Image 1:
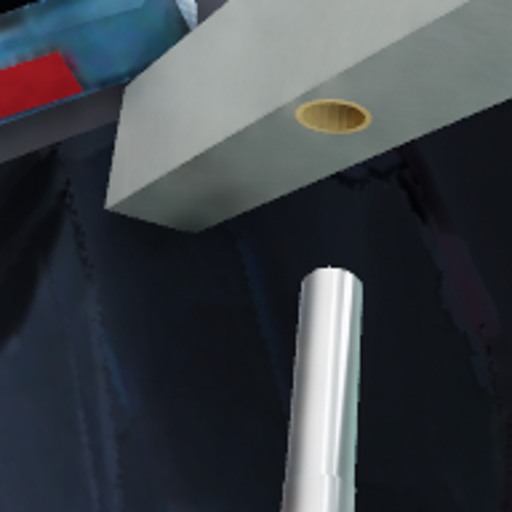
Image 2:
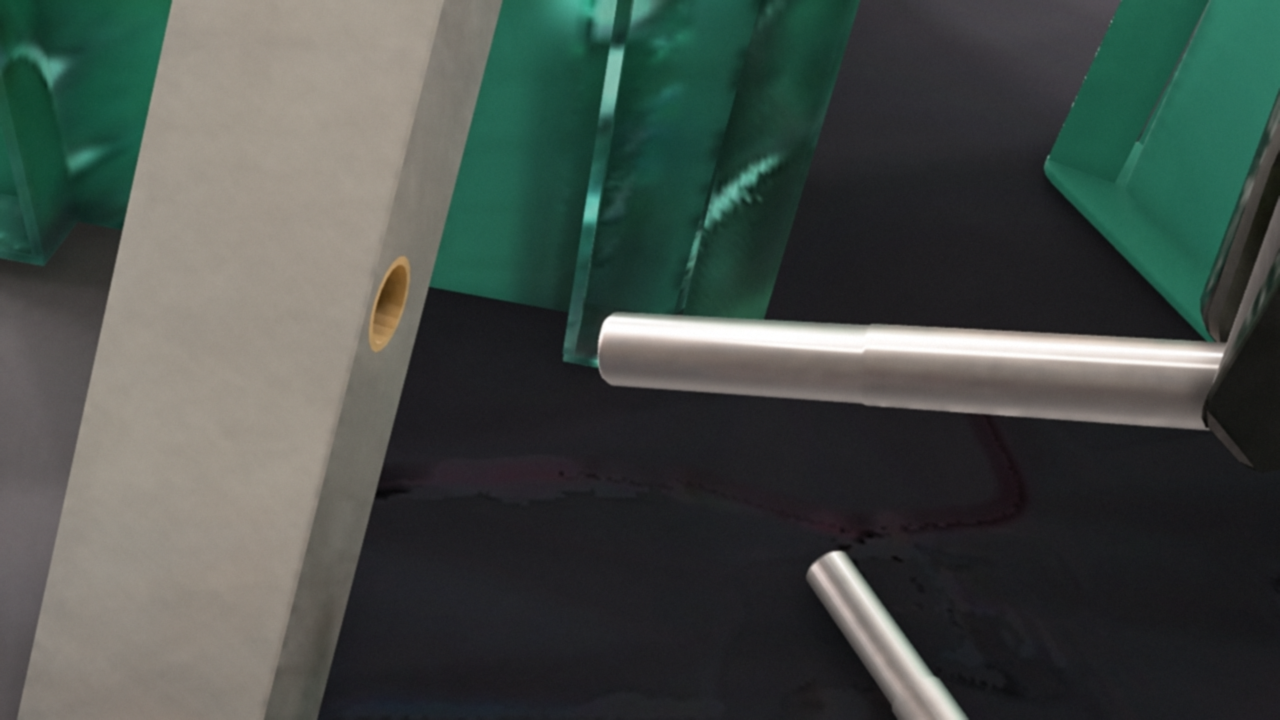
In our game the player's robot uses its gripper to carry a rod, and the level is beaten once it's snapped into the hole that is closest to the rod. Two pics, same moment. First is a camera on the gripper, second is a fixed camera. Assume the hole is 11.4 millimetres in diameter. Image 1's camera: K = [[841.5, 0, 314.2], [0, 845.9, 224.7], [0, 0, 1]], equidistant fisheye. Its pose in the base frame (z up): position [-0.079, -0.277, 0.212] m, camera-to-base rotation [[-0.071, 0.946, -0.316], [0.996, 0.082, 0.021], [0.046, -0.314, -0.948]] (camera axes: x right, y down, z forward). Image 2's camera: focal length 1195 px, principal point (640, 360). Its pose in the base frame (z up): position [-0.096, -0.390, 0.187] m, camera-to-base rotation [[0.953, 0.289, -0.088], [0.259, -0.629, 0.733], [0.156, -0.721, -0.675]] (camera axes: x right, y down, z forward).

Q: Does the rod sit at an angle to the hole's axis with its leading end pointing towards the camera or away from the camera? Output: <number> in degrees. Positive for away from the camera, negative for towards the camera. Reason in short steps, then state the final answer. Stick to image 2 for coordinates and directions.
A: If it were straight, the rod would be seen about 83° from end-on
It's seen about 71° from end-on
Its tail end leans 83 - 71 = 12° towards the camera, so its leading end points away from the camera
So: 12
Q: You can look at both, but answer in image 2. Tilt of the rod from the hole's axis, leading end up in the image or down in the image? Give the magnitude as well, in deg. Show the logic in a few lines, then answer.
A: Leading end at (607, 348)
50 mm back along its center line: (990, 372)
If it were straight, that would be at (967, 457)
The difference has a component of 84.2 px up in the image
At about 7.81 px/mm, that's 84.2 / 7.81 = 10.8 mm
Its tail end leans asin(10.8 / 50) = 12° that way, so its leading end points down in the image
So: 12° down
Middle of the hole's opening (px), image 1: (333, 117)
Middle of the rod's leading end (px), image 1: (332, 281)
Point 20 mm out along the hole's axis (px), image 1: (326, 222)
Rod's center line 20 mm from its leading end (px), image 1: (325, 392)
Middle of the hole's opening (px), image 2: (390, 304)
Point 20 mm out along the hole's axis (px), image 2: (526, 345)
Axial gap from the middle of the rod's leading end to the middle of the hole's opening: 30.9 mm
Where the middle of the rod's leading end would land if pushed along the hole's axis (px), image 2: (395, 283)
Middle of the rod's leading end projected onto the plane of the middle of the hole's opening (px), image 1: (343, 111)
